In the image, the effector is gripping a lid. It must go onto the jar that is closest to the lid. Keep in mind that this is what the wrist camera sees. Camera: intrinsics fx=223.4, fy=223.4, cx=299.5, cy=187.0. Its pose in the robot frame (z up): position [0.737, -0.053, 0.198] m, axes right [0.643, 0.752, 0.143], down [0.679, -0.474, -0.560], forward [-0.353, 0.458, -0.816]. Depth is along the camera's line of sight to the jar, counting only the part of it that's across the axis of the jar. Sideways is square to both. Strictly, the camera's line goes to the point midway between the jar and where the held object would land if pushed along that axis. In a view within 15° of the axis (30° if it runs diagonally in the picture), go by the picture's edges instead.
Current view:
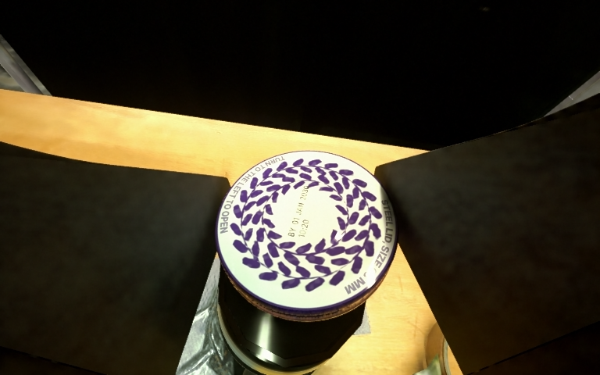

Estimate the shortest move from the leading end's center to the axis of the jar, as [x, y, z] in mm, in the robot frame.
[10.1, -11.2, 0.0]

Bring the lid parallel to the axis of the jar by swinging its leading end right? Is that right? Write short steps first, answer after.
Leading end at [305, 223]
10 mm back along its center line: [304, 210]
If it were straight, that would be at [310, 211]
The difference has a component of 5.7 px left
At about 2.8 px/mm, that's 5.7 / 2.8 = 2.0 mm
Its back end leans asin(2.0 / 10) = 12° that way, so its leading end points right
So: No

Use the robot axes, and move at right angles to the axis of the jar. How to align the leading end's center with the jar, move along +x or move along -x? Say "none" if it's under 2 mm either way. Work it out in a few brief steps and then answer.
Move right ≈ 4.0 mm, along [0.89, 0.45, 0.00]
Move farther from the camera ≈ -14.5 mm, along [-0.45, 0.89, 0.00]
x: 4.0 × 0.89 + -14.5 × -0.45 = 10.1 mm
So: +x

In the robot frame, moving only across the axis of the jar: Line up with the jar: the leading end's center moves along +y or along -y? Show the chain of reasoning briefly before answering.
Move right ≈ 4.0 mm, along [0.89, 0.45, 0.00]
Move farther from the camera ≈ -14.5 mm, along [-0.45, 0.89, 0.00]
y: 4.0 × 0.45 + -14.5 × 0.89 = -11.1 mm
So: -y

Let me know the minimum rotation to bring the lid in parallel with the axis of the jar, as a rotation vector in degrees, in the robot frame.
[-7, 10, 0]

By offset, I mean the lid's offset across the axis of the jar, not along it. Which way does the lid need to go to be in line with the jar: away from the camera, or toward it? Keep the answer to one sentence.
It needs to go toward the camera.

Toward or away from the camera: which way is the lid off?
Away from the camera

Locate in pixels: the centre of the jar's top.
[296, 270]

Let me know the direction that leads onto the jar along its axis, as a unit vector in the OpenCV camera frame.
[-0.14, 0.56, 0.82]

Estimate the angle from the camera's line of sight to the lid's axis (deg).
29°

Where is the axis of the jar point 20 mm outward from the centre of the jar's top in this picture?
[304, 255]

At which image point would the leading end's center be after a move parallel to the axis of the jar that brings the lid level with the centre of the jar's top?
[300, 235]

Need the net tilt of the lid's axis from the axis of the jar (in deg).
12°
